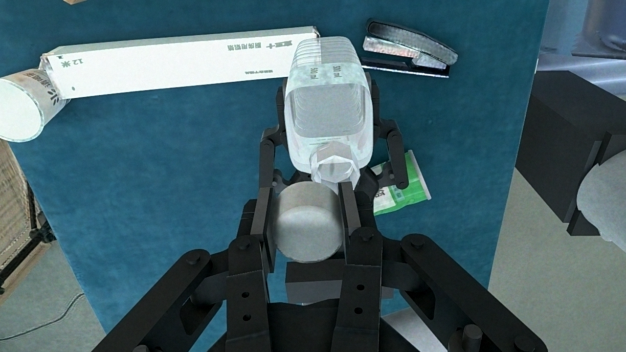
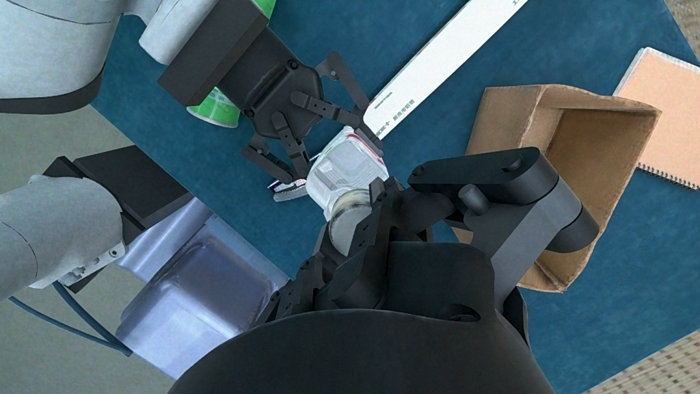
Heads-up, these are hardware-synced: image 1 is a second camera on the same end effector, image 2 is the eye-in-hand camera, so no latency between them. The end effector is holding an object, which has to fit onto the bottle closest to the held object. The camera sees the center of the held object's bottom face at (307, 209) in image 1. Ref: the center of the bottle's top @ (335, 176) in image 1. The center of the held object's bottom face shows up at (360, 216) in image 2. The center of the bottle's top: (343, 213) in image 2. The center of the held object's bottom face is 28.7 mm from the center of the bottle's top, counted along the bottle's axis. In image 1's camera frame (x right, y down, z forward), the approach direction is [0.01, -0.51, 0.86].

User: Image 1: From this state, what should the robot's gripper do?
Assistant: Move the object 14.5 mm right and 0.6 mm to the near side. Then push it straight on.
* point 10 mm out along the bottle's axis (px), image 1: (336, 186)
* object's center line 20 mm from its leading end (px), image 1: (307, 236)
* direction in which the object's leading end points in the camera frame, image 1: [-0.01, -0.52, 0.86]
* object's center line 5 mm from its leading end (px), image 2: (360, 219)
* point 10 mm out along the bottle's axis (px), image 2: (343, 219)
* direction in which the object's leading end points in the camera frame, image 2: [0.03, -0.33, 0.94]
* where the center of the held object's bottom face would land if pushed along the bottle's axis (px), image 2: (360, 199)
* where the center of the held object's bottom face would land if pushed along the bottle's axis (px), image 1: (308, 178)
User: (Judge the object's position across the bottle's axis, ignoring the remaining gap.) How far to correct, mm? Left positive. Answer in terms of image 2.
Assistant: 10.1 mm
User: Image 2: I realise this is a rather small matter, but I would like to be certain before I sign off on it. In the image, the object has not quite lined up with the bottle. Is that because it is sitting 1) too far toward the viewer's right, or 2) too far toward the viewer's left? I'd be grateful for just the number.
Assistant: 1
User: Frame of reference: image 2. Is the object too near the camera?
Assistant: Yes
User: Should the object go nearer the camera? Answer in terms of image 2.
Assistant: No
